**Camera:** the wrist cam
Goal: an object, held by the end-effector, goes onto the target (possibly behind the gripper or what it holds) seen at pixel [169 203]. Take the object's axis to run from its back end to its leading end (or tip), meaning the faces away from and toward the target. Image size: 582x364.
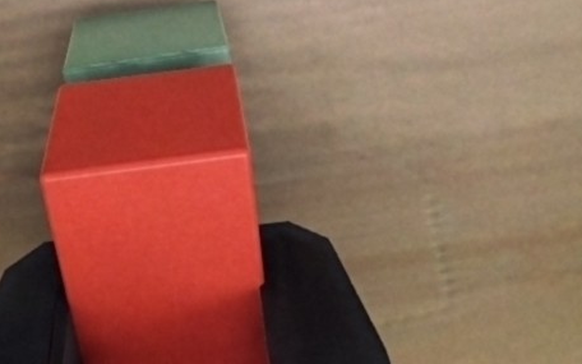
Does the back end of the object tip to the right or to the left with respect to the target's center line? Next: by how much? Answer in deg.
1° left

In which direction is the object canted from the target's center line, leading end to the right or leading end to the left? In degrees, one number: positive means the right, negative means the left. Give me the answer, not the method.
1

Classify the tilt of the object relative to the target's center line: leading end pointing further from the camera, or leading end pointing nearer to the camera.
nearer

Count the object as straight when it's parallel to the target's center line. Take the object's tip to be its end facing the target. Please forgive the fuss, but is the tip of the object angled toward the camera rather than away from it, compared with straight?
Yes
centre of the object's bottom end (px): (169, 218)
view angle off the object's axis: 35°
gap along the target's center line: 5.7 mm
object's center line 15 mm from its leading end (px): (170, 270)

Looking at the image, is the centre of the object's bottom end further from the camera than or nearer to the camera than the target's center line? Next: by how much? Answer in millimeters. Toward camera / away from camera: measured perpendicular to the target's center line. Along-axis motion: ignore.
0.0 mm
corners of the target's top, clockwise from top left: (59, 68), (230, 43), (265, 323), (114, 345)
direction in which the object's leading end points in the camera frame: [-0.05, -0.42, 0.91]

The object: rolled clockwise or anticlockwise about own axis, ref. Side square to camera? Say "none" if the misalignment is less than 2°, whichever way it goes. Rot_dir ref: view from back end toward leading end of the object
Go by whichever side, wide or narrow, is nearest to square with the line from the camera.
anticlockwise
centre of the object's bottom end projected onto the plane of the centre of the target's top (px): (168, 203)
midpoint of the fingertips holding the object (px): (172, 285)
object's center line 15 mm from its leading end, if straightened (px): (171, 264)
